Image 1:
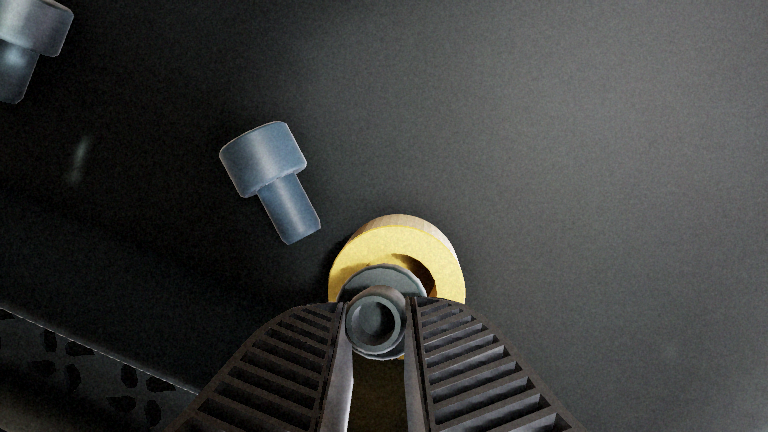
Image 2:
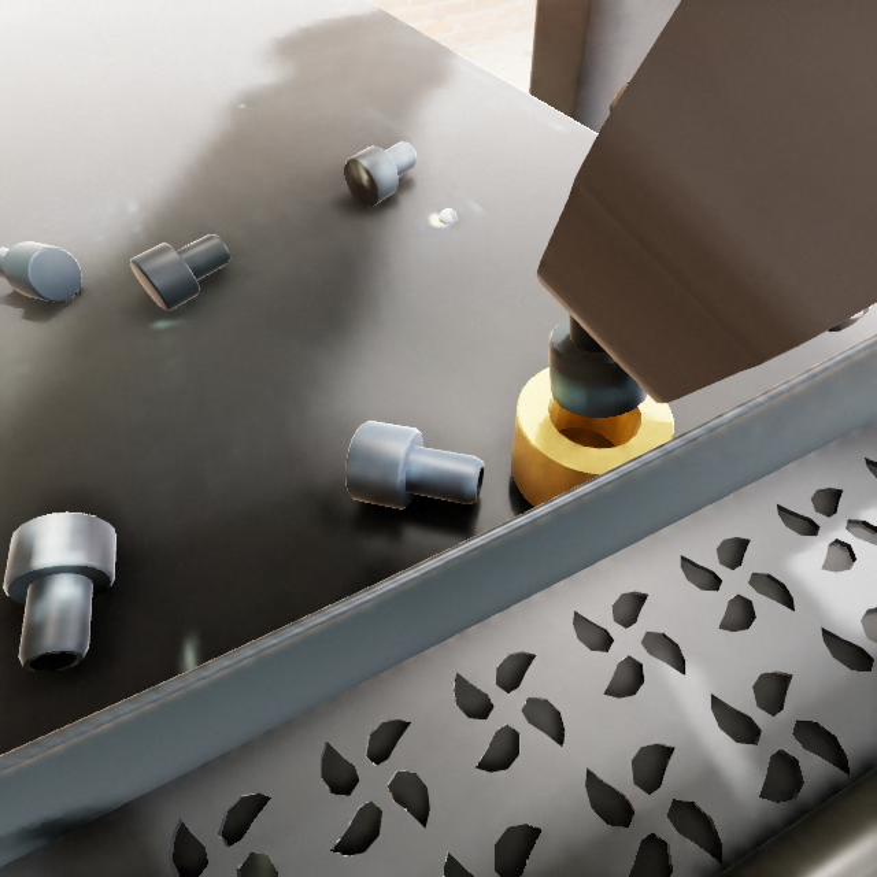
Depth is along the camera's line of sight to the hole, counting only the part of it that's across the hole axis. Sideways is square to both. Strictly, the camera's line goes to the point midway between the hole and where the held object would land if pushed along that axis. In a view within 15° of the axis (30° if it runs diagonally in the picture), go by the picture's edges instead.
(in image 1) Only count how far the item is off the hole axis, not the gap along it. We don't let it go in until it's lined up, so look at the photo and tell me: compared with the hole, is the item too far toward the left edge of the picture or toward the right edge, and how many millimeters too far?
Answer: Toward the left edge, 1.9 mm
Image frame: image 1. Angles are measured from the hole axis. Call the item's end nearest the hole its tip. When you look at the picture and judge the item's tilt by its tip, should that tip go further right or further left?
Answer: The tip should go further left.
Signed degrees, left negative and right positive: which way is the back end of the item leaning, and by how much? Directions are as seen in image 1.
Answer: -3°
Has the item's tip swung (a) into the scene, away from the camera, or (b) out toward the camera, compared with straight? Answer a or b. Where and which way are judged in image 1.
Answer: a
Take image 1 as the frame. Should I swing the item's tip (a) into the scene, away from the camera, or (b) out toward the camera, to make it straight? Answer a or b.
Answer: b
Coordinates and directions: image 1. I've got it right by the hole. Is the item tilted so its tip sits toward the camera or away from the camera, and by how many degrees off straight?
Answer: Tip away from the camera, 11°
